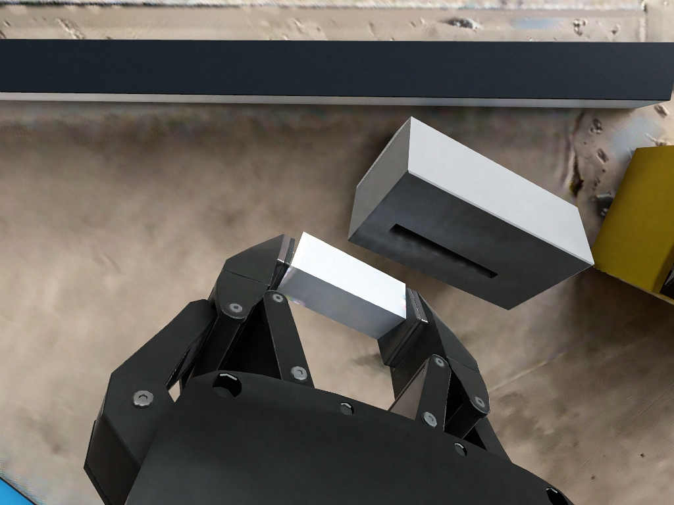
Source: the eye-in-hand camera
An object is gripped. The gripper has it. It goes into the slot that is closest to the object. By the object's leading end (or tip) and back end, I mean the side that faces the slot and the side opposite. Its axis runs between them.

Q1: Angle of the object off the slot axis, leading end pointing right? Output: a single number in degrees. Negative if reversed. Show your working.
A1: Leading end at (355, 259)
10 mm back along its center line: (352, 276)
If it were straight, that would be at (352, 279)
The difference has a component of 0.1 px right
At about 2.58 px/mm, that's 0.1 / 2.58 = 0.0 mm
Its back end leans asin(0.0 / 10) = 0° that way
=> 0
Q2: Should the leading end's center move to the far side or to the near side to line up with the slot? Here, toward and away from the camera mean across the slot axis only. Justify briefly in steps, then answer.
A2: Leading end at (355, 259), slot at (446, 252)
Gap along the axis ≈ 11.8 mm
Pushed straight in, it lands at (359, 236)
Its miss has a component of 10.6 px to the near side
Scale that way ≈ 1.54 px/mm
Offset = 10.6 / 1.54 = 6.9 mm
=> far side
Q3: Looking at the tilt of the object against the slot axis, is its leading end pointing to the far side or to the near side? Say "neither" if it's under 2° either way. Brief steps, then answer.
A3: If it were straight, the object would be seen about 53° from end-on
It's seen about 43° from end-on
Its back end leans 53 - 43 = 10° to the near side, so its leading end points to the far side
=> far side
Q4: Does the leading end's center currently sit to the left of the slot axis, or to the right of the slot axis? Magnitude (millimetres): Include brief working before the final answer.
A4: Leading end at (355, 259), slot at (446, 252)
Gap along the axis ≈ 11.8 mm
Pushed straight in, it lands at (359, 236)
Its miss has a component of 88.2 px left
Scale that way ≈ 2.42 px/mm
Offset = 88.2 / 2.42 = 36.4 mm
=> left, 36.4 mm
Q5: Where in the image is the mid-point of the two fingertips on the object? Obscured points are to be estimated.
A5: (338, 285)
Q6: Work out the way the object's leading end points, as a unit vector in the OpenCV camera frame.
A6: [0.15, -0.66, 0.73]
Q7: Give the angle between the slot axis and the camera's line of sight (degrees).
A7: 51°
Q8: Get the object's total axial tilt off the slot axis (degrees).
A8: 9°
